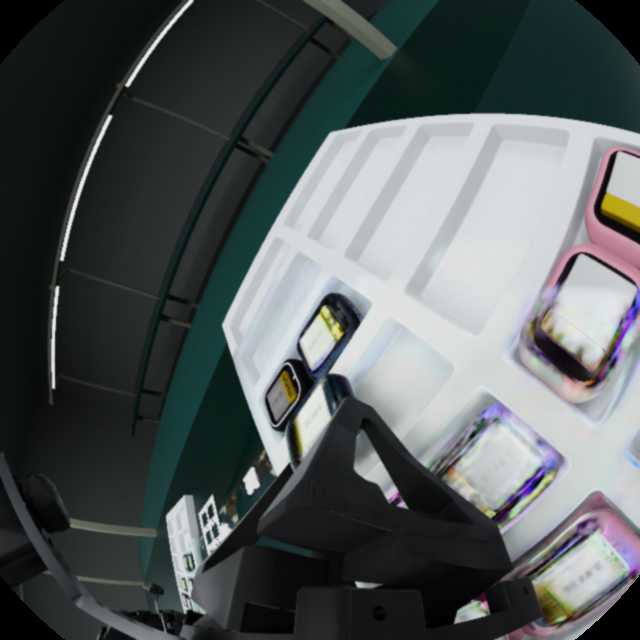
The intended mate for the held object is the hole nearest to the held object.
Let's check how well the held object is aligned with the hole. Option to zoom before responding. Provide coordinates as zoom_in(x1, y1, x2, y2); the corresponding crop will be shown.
zoom_in(210, 250, 560, 600)
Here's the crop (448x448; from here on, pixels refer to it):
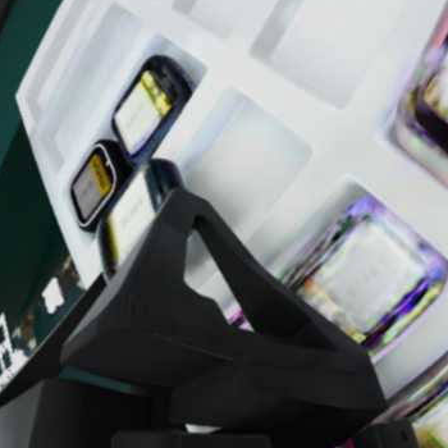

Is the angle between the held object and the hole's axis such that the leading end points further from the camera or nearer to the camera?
Nearer

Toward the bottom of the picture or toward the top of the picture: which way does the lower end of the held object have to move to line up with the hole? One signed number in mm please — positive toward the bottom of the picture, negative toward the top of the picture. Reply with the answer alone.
0.7

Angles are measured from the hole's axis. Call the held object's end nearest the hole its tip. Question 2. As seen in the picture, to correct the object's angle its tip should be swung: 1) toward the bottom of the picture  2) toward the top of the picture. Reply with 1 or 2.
2

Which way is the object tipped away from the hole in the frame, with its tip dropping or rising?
dropping

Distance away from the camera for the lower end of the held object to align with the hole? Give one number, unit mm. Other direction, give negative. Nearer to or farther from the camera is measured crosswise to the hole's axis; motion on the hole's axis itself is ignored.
-9.0

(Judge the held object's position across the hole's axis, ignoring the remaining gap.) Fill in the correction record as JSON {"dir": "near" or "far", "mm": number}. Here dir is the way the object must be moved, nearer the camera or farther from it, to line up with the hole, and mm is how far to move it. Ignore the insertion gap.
{"dir": "near", "mm": 9.0}
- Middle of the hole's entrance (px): [179, 230]
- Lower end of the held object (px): [153, 228]
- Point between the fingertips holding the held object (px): [152, 238]
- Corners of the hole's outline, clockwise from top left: [229, 76], [317, 152], [132, 349], [94, 269]
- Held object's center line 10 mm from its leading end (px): [132, 223]
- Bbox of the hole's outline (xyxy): [94, 76, 317, 349]
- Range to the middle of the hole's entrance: 14.5 cm
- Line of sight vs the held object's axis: 58 degrees
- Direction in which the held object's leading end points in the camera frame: [0.84, 0.38, 0.39]
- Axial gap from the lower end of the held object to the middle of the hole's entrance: 5.5 mm
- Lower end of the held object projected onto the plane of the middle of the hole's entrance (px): [163, 229]
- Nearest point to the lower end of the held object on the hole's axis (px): [169, 230]
